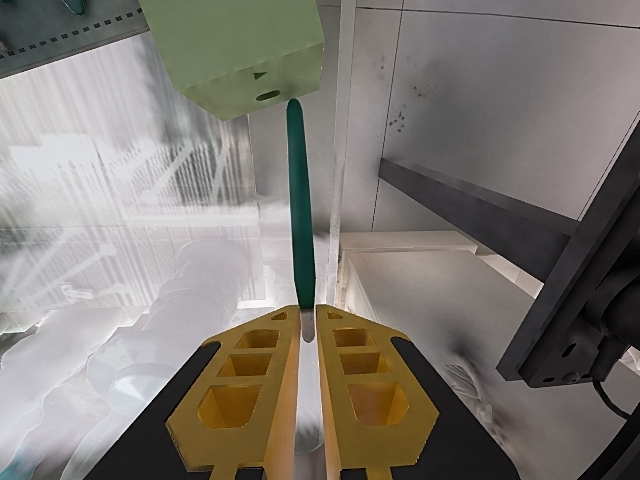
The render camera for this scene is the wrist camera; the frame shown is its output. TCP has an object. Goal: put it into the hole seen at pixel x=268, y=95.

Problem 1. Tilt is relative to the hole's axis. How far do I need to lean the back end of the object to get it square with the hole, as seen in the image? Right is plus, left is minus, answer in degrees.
14.3°
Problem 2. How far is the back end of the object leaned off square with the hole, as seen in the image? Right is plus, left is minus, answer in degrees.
-14.3°
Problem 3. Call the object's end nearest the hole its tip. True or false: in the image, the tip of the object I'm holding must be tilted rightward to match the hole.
False
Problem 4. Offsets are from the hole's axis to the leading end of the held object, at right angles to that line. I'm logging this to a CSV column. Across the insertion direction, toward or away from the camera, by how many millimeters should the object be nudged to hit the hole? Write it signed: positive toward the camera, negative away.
3.9
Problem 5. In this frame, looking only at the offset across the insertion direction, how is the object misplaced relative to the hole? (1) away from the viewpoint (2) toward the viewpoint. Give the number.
1
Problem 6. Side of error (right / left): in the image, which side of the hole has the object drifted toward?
Right
